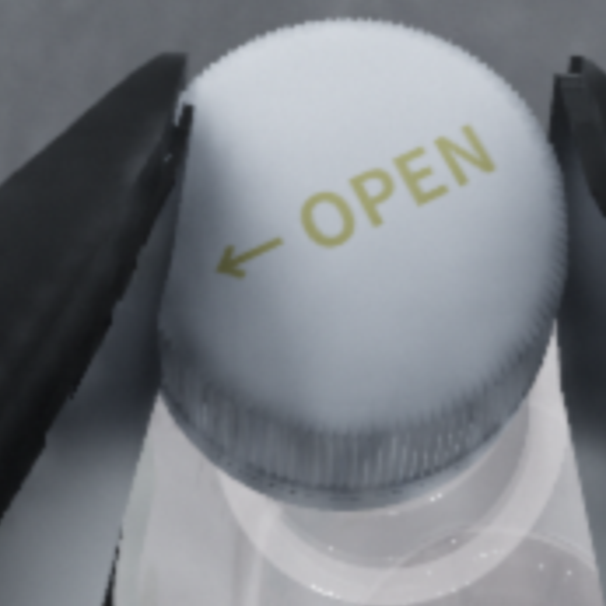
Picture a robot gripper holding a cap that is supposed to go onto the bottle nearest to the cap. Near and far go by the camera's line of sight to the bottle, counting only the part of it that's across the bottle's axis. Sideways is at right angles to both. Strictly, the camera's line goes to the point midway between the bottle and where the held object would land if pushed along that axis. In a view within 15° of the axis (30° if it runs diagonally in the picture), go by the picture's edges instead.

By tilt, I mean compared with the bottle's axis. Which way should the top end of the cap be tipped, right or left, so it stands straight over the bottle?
It should be tipped left.
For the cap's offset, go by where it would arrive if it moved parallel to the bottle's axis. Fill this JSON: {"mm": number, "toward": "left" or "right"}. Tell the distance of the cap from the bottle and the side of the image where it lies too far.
{"mm": 0.6, "toward": "left"}
